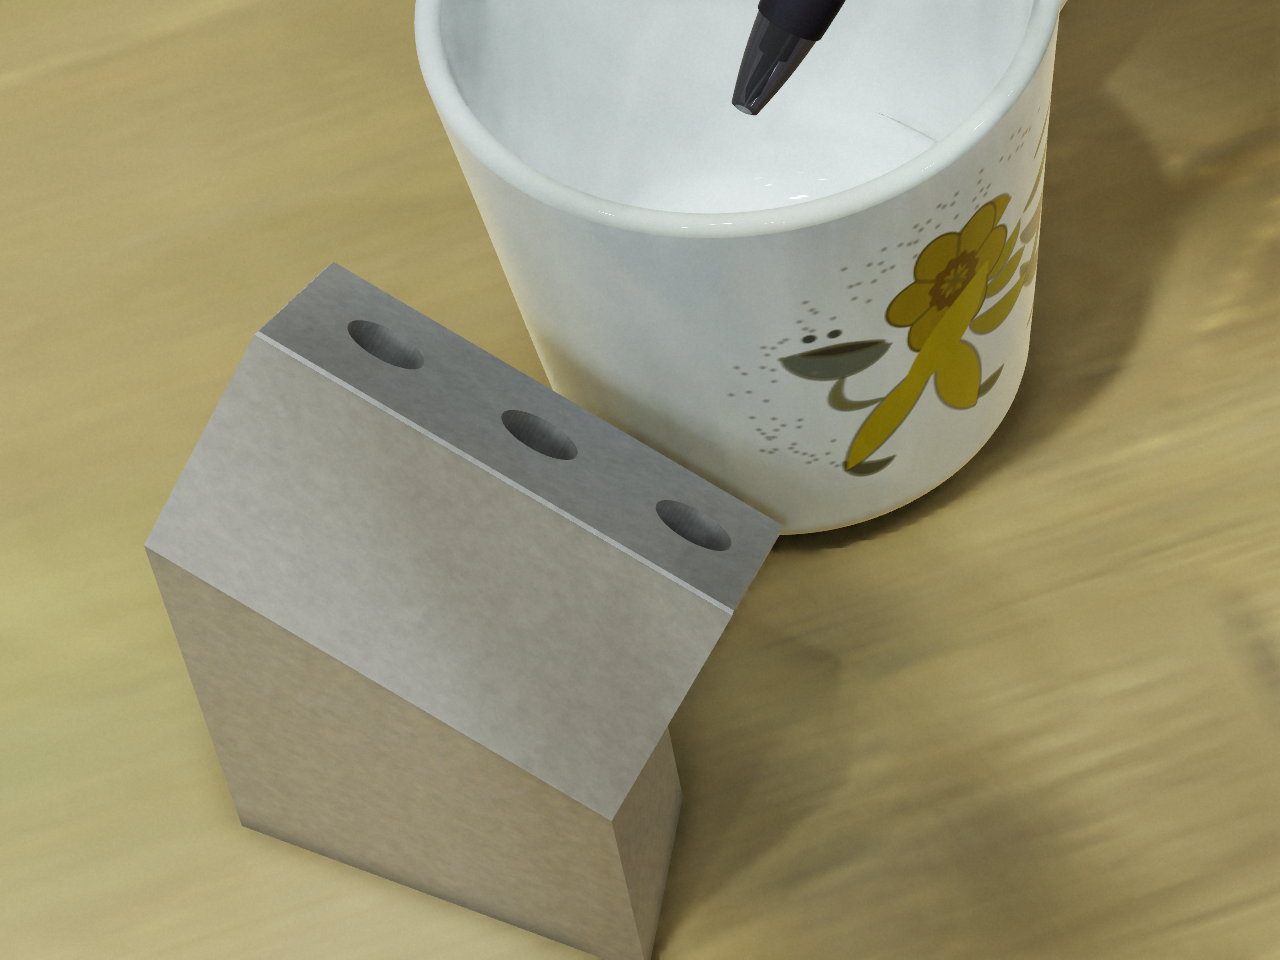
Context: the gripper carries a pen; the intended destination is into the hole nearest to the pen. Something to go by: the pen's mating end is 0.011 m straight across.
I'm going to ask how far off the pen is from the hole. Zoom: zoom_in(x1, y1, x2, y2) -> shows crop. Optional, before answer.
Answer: zoom_in(280, 0, 1020, 740)
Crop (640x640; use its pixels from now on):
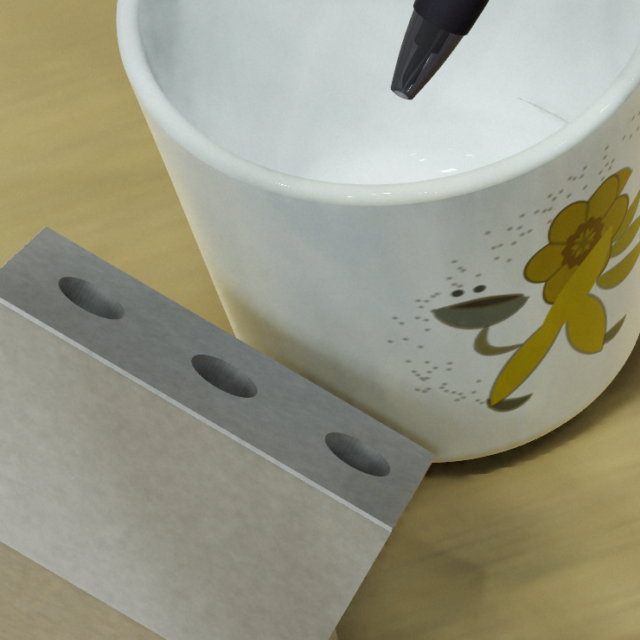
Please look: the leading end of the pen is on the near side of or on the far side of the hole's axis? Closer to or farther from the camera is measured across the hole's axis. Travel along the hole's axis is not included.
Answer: far side
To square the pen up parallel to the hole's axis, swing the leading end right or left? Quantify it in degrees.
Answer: left, 1°
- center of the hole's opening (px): (224, 376)
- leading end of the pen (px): (400, 94)
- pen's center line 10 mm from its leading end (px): (429, 41)
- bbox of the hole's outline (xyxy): [191, 354, 257, 397]
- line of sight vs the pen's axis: 73°
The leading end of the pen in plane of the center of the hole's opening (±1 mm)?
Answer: no
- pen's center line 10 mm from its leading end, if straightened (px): (430, 41)
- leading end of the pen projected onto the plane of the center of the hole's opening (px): (241, 379)
